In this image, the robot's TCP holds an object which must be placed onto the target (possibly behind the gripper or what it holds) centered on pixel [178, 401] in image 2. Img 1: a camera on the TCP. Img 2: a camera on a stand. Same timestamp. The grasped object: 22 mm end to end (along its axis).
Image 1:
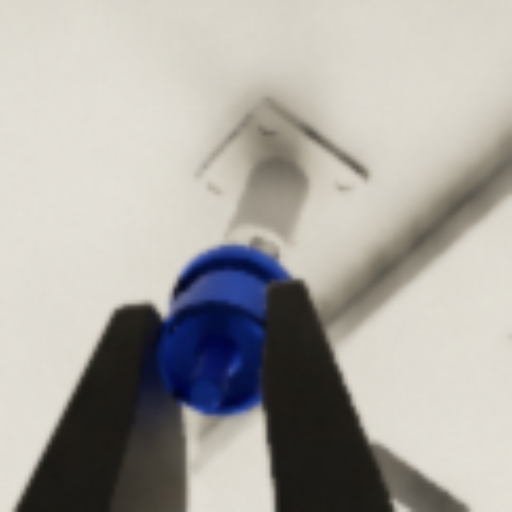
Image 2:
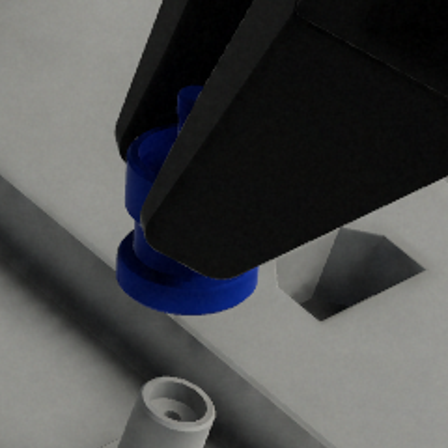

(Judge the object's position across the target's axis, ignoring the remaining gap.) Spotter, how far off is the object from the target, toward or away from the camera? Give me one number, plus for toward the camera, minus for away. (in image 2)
-1 mm
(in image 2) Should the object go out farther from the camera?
No
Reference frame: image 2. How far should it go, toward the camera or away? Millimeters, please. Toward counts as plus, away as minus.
+1 mm
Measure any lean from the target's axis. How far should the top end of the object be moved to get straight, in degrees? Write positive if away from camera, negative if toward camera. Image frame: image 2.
-3°
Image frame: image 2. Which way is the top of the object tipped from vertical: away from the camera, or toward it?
away
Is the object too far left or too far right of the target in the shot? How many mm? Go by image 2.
Left, 4 mm
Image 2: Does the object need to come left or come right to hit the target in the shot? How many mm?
Right, 4 mm
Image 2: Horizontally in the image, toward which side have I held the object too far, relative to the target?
The left.
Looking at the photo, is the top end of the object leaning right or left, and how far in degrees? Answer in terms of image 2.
Left, 16°
